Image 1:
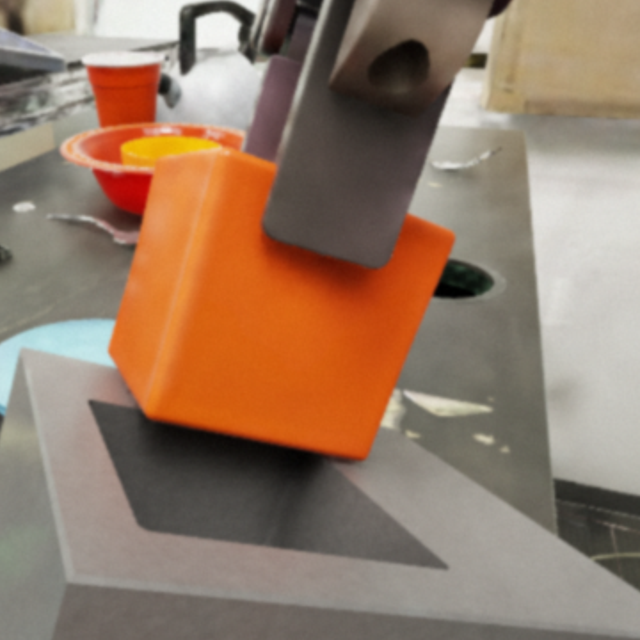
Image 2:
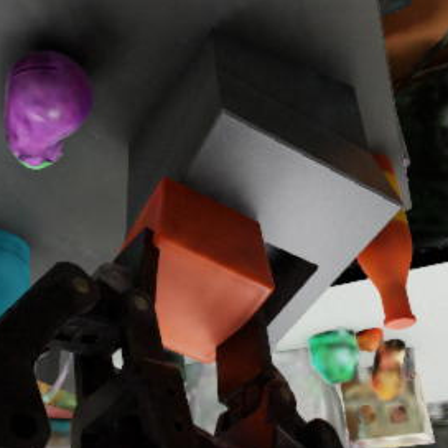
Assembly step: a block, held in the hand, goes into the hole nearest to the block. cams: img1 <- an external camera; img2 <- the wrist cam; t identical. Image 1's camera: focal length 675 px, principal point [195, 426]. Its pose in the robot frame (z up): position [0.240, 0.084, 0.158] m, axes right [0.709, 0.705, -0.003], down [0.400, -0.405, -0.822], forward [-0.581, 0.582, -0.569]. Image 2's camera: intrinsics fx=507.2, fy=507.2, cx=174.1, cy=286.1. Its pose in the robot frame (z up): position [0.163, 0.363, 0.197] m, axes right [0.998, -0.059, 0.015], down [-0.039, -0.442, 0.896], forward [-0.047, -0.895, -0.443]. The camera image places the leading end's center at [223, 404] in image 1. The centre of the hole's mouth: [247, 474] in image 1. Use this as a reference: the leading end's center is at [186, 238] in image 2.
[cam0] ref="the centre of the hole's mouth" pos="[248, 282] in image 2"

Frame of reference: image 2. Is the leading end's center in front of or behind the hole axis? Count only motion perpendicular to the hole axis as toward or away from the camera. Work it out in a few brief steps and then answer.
Image 2: leading end at [186, 238], hole at [248, 282]
Image 1: leading end at [223, 404], hole at [247, 474]
Let g be the gap along the axis, d the offset away from image 2's camera, and s the offset to the right in image 2
s ≈ -25.6 mm
In image 2 it looks -23.2 mm out along the axis: 0.64 g + 0.77 d + 0.06 s = -23.2
In image 1 it looks 12.4 mm out along the axis: 0.95 g - 0.28 d - 0.15 s = 12.4
Solving: g = 0.6 mm, d = -28.6 mm
Answer: In front

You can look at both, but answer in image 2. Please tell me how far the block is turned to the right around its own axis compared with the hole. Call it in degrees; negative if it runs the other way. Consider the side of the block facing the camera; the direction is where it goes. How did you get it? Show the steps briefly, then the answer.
Across its leading end, its midline runs from [138, 216] to [232, 259]
Matched to the hole, that would run from [138, 217] to [232, 259]
So it's rolled about 1° to the right
Answer: 1

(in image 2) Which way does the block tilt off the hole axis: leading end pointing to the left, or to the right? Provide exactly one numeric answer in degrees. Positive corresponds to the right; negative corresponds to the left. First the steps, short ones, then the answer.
Leading end at [186, 238]
30 mm back along its center line: [186, 281]
If it were straight, that would be at [187, 281]
The difference has a component of 0.8 px to the left
At about 2.55 px/mm, that's 0.8 / 2.55 = 0.3 mm
Its rear end leans asin(0.3 / 30) = 1° that way, so its leading end points to the right
Answer: 1

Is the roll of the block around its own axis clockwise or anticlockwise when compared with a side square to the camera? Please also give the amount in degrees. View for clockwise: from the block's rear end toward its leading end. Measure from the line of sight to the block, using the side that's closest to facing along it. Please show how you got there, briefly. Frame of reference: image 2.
Across its leading end, its midline runs from [138, 216] to [232, 259]
Square to the camera, that would run from [133, 238] to [240, 239]
So it's rolled about 29° clockwise
Answer: Clockwise, 29 deg

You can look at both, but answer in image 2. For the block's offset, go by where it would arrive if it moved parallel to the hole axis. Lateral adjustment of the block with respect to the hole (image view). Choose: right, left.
Right

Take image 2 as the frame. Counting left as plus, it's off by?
25.6 mm

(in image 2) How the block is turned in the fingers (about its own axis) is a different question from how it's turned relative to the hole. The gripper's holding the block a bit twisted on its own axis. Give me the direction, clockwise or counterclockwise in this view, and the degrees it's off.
Counterclockwise, 12°
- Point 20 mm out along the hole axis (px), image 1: [288, 355]
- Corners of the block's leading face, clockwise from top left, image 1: [103, 353], [276, 393], [368, 465], [144, 421]
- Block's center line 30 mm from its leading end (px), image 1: [267, 265]
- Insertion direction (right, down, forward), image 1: [-0.29, 0.92, 0.28]
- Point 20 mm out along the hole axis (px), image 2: [252, 311]
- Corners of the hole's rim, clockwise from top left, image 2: [230, 225], [320, 266], [263, 331], [180, 298]
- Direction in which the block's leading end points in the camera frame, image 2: [0.02, -0.63, 0.78]
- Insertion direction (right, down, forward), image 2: [0.01, -0.63, 0.77]
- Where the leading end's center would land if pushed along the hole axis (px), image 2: [186, 238]
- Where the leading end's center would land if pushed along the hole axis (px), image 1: [222, 407]
